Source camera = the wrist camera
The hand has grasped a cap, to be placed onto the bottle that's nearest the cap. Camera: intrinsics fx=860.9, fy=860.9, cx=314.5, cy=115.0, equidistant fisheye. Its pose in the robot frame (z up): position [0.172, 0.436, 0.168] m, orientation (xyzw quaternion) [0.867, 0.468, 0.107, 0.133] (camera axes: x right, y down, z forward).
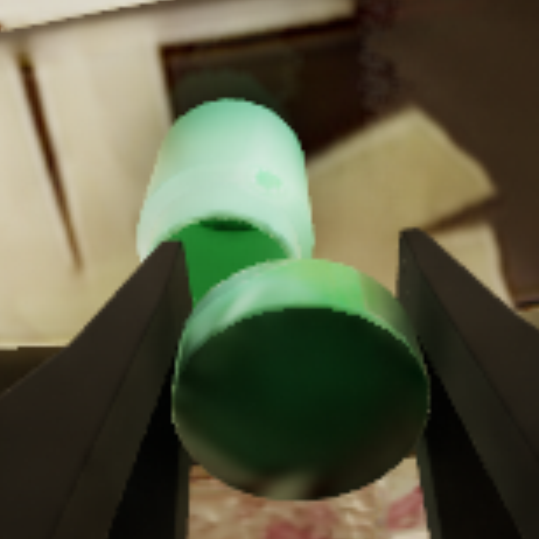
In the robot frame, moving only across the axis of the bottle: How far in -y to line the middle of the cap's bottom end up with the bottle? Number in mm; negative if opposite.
11.7

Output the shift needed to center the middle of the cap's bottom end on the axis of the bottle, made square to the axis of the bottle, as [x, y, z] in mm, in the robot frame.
[-1.4, -11.7, 0.0]

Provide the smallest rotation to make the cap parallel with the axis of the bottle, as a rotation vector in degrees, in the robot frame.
[-1, 0, 0]

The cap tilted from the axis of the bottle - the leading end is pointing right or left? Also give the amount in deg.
0°

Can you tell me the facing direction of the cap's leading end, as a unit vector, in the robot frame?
[-0.01, 0.01, -1.00]

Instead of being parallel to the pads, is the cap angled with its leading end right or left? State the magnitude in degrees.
0°

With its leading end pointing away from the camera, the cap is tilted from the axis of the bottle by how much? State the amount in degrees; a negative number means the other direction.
-1

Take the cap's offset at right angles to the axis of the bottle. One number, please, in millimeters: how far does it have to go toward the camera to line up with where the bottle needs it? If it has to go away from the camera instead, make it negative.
-5.5 mm

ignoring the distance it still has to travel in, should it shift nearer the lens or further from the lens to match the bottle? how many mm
further from the lens, 5.5 mm

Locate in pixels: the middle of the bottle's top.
[222, 283]

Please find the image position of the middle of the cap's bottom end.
[298, 358]

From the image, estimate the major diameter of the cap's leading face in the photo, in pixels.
237 px

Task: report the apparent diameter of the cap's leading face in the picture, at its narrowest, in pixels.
189 px

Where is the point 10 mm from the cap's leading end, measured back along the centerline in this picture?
[301, 409]

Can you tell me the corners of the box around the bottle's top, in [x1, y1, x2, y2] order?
[141, 210, 302, 349]

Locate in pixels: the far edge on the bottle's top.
[223, 350]

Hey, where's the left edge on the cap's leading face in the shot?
[178, 357]

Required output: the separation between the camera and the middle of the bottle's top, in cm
13.4 cm

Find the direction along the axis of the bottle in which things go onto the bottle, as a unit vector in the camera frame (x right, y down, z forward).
[-0.06, -0.33, 0.94]

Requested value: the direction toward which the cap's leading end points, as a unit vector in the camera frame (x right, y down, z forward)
[-0.06, -0.34, 0.94]

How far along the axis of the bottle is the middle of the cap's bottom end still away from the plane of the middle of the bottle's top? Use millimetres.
27.7 mm

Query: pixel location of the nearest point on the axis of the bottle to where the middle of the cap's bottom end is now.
[215, 393]

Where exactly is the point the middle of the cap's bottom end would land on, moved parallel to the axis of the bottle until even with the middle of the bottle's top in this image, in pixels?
[290, 253]

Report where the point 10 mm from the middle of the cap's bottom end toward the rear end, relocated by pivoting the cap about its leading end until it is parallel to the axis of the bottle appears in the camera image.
[302, 409]
